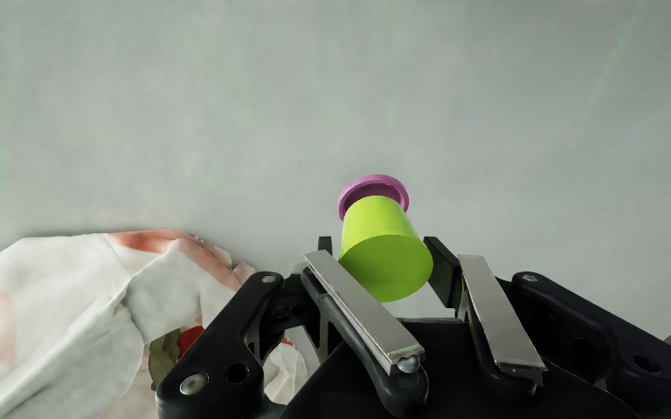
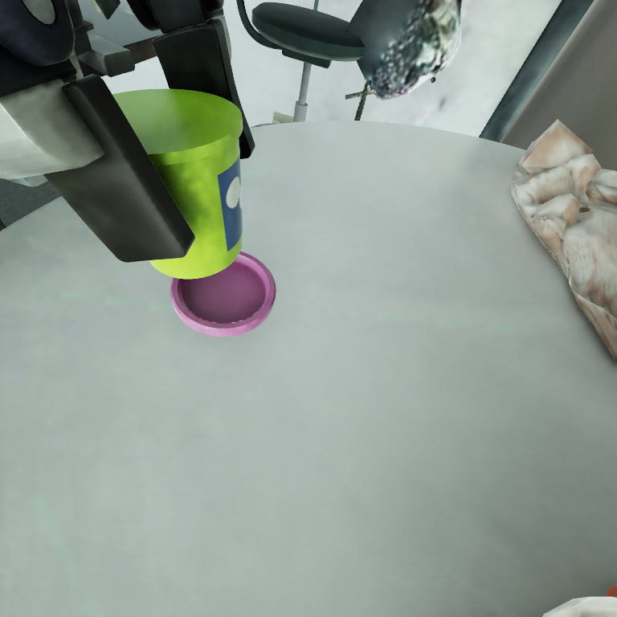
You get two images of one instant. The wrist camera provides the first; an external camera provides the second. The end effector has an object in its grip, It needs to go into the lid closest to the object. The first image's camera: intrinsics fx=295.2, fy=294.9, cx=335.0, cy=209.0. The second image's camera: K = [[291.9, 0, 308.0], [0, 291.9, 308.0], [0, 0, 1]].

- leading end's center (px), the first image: (373, 219)
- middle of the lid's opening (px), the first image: (373, 207)
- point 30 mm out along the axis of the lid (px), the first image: (379, 236)
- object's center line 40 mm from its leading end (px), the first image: (386, 262)
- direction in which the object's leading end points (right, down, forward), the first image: [-0.04, -0.51, 0.86]
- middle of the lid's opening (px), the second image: (224, 284)
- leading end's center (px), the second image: (197, 246)
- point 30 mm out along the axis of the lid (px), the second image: (221, 233)
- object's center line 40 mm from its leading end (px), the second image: (166, 138)
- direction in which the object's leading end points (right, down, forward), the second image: [-0.07, 0.63, 0.77]
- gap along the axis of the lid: 24 mm
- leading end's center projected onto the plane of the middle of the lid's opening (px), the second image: (203, 285)
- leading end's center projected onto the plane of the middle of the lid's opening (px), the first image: (369, 197)

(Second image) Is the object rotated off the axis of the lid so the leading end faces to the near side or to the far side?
near side

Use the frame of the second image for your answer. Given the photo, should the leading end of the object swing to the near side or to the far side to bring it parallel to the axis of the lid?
far side

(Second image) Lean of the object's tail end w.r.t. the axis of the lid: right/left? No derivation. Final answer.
left

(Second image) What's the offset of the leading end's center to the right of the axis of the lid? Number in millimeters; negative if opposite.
-9

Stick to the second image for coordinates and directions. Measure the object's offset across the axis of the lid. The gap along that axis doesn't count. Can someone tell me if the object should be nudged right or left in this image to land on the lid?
It should be nudged right.
